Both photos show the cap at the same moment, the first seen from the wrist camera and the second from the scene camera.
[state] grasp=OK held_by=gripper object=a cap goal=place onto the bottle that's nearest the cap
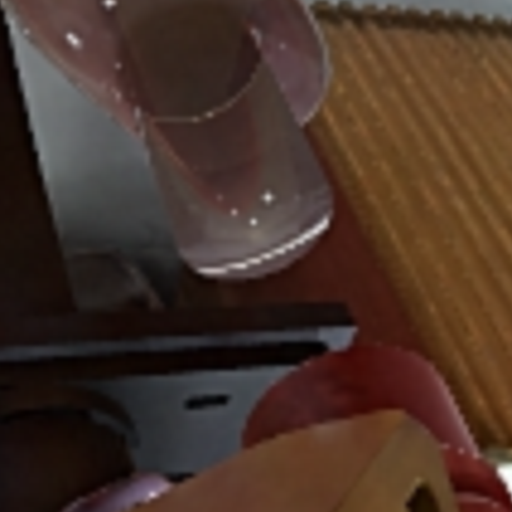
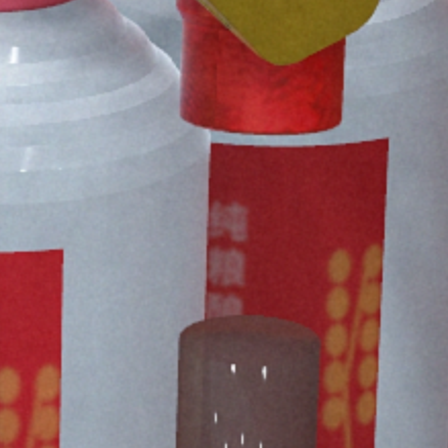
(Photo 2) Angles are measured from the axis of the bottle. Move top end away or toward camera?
toward
